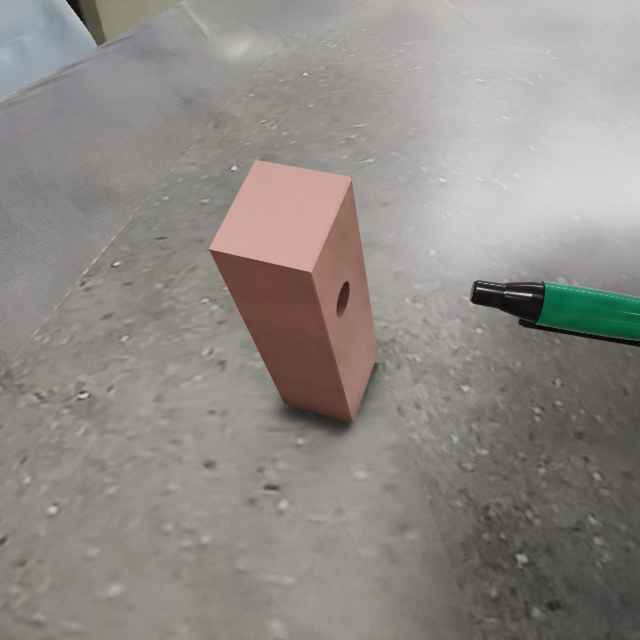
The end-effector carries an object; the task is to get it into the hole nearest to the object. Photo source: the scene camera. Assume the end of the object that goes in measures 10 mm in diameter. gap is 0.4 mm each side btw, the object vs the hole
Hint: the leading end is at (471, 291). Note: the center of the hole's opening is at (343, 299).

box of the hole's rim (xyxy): [336, 281, 349, 318]
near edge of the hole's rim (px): (337, 299)
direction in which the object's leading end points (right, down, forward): [-0.98, -0.17, 0.09]
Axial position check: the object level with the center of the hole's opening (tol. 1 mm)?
no
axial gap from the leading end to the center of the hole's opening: 33.4 mm
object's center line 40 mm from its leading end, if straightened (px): (631, 326)
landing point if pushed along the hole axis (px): (353, 265)
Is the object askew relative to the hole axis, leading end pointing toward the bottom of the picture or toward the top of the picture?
down
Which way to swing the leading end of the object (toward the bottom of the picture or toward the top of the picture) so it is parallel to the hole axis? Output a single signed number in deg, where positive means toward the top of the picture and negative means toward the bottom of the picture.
3
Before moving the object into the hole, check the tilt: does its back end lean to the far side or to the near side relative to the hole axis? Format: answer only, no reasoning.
far side
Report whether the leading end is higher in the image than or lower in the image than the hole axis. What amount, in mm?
higher, 10.0 mm
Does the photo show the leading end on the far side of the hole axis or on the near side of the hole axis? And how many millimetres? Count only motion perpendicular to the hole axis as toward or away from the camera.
far side, 3.1 mm
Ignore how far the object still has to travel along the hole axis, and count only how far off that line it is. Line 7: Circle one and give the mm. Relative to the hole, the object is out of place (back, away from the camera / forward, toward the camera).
Back, away from the camera, 3.1 mm
